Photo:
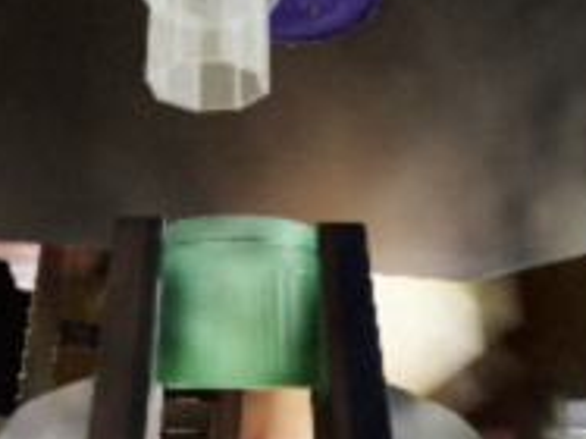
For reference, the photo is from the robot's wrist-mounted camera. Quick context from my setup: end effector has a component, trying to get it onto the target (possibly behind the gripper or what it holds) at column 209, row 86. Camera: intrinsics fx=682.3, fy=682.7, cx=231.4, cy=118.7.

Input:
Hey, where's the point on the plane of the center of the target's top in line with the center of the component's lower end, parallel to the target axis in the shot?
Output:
(238, 103)
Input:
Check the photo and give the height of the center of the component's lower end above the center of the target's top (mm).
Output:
22.9 mm
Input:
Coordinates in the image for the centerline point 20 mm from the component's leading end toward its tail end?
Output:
(237, 368)
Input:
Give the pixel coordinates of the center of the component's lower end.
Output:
(238, 234)
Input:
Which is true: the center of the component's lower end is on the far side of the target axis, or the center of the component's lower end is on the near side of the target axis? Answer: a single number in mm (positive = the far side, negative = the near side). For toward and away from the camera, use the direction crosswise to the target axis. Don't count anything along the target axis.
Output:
6.6
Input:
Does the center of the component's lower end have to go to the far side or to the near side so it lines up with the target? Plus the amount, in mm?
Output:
near side, 6.6 mm
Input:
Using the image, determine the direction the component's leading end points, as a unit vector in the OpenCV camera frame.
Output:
[0.01, -0.92, 0.39]
